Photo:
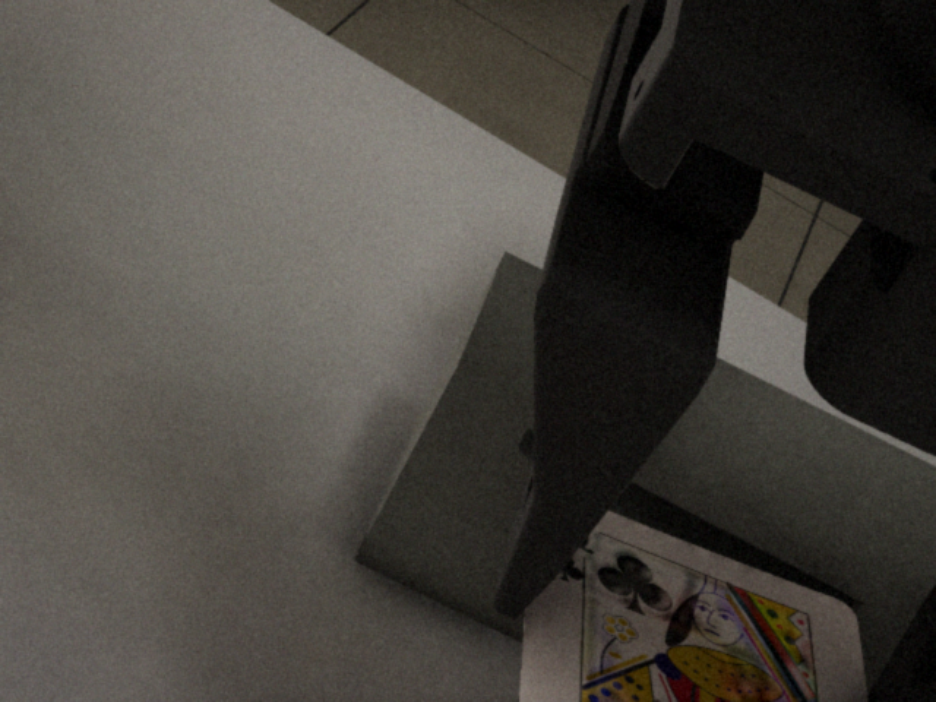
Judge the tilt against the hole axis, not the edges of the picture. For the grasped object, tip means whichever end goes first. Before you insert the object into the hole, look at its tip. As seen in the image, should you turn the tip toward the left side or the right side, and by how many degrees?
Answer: The right side, 8 degrees

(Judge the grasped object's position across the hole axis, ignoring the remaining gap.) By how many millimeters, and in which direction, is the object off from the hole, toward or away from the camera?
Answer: 5.1 mm toward the camera

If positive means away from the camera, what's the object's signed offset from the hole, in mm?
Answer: -5.1 mm

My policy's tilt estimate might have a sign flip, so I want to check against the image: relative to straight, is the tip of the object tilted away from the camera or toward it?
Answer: The tip is tilted toward the camera.

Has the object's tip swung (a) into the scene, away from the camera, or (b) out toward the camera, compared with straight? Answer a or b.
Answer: b

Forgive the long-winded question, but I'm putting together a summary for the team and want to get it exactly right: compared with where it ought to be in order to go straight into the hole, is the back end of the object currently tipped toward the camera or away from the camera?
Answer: Away

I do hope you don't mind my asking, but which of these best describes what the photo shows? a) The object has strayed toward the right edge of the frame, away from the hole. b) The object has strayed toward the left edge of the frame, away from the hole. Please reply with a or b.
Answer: a

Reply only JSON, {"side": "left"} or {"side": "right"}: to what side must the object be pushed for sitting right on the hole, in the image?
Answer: {"side": "left"}
